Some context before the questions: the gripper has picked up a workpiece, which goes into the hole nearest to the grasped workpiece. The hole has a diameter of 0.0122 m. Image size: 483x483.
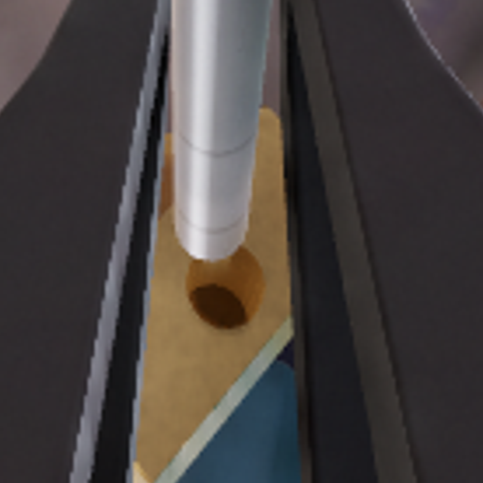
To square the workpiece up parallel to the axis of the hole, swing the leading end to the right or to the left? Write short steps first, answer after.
Leading end at [210, 222]
50 mm back along its center line: [218, 80]
If it were straight, that would be at [247, 84]
The difference has a component of 29.5 px to the left
At about 8.3 px/mm, that's 29.5 / 8.3 = 3.6 mm
Its tail end leans asin(3.6 / 50) = 4° that way, so its leading end points to the right
Answer: Left
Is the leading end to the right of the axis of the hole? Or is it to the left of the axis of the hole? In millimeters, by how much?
4.7 mm left
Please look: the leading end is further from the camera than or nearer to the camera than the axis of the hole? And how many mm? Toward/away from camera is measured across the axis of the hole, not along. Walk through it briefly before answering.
Leading end at [210, 222], hole at [225, 284]
Gap along the axis ≈ 15.6 mm
Pushed straight in, it lands at [202, 254]
Its miss has a component of 18.6 px further from the camera
Scale that way ≈ 6.9 px/mm
Offset = 18.6 / 6.9 = 2.7 mm
Answer: 2.7 mm further
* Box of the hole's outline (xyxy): [186, 241, 264, 328]
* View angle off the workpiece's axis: 18 degrees
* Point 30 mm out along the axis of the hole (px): [246, 219]
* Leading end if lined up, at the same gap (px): [235, 252]
